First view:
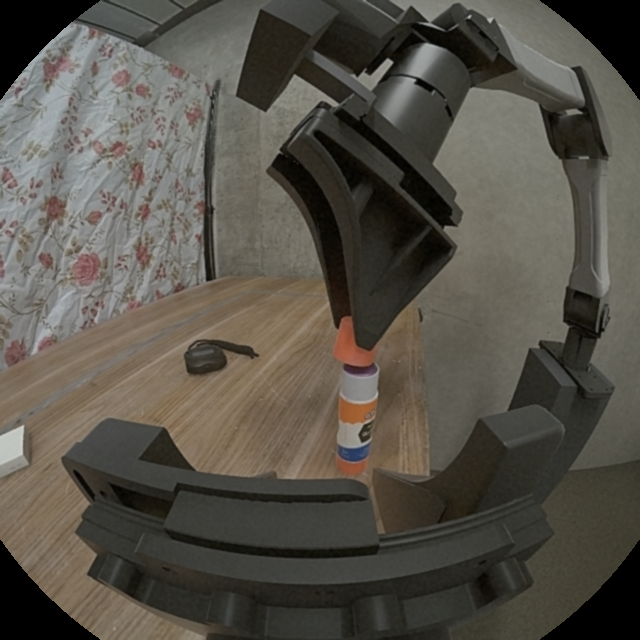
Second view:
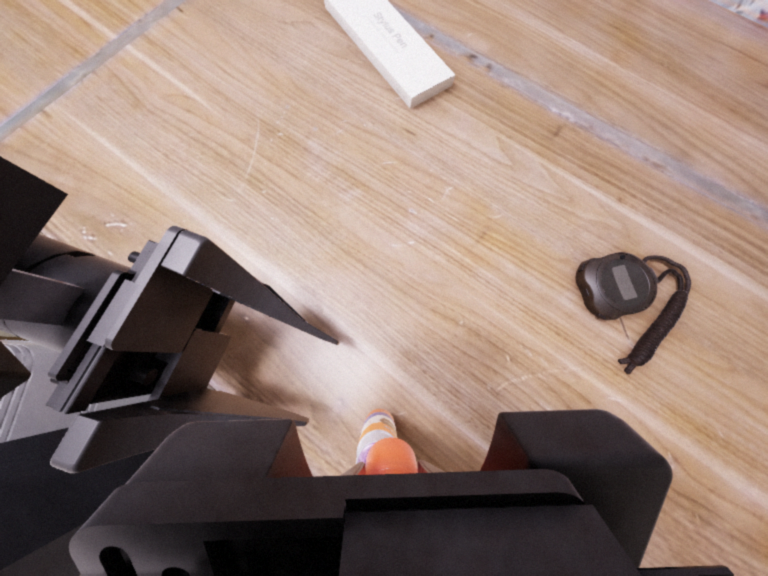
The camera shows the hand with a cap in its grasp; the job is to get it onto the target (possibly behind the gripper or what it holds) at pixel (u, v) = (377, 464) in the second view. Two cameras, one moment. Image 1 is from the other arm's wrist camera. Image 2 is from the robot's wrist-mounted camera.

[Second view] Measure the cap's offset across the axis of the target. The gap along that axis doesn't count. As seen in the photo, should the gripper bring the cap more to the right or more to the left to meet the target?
It should bring it more to the left.

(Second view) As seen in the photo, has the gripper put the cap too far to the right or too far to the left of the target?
It has put it too far to the right.

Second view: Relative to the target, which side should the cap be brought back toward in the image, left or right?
Left

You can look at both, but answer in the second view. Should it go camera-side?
No.

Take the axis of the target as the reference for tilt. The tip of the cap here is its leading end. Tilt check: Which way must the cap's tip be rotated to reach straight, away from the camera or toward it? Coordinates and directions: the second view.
The tip must be rotated 12.8° away from the camera.
